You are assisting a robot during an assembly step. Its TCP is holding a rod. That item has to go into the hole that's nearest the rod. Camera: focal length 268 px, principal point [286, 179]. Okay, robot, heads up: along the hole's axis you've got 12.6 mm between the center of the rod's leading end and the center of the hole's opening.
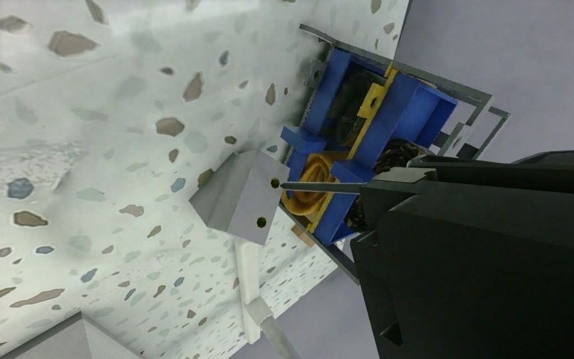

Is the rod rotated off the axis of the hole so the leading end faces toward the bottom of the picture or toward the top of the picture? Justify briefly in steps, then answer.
Leading end at [280, 185]
50 mm back along its center line: [325, 187]
If it were straight, that would be at [323, 183]
The difference has a component of 4.2 px toward the bottom of the picture
At about 1.48 px/mm, that's 4.2 / 1.48 = 2.8 mm
Its tail end leans asin(2.8 / 50) = 3° that way, so its leading end points toward the top of the picture
Answer: up
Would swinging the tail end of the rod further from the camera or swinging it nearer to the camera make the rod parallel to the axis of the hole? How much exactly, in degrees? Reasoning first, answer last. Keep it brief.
If it were straight, the rod would be seen about 35° from end-on
It's seen about 37° from end-on
Its tail end leans 37 - 35 = 2° further from the camera, so its leading end points nearer to the camera
Answer: 2 degrees nearer
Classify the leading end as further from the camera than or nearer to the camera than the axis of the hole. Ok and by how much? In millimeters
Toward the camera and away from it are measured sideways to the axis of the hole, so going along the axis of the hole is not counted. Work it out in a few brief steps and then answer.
Leading end at [280, 185], hole at [275, 183]
Gap along the axis ≈ 12.6 mm
Pushed straight in, it lands at [272, 186]
Its miss has a component of 3.2 px nearer to the camera
Scale that way ≈ 0.96 px/mm
Offset = 3.2 / 0.96 = 3.3 mm
Answer: 3.3 mm nearer
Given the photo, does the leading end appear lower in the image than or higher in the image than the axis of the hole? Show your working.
Leading end at [280, 185], hole at [275, 183]
Gap along the axis ≈ 12.6 mm
Pushed straight in, it lands at [272, 186]
Its miss has a component of 2.8 px toward the bottom of the picture
Scale that way ≈ 1.16 px/mm
Offset = 2.8 / 1.16 = 2.4 mm
Answer: lower
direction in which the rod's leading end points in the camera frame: [-0.62, 0.00, 0.79]
